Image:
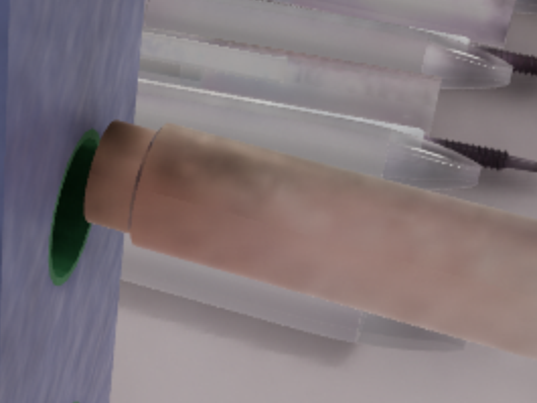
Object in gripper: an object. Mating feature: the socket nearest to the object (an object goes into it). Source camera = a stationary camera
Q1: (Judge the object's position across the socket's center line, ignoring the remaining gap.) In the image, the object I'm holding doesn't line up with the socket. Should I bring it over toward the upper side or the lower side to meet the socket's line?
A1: lower

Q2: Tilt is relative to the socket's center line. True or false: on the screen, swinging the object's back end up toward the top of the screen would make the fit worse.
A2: False

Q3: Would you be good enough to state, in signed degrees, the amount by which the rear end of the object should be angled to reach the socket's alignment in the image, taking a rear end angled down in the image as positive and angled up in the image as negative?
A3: -2°
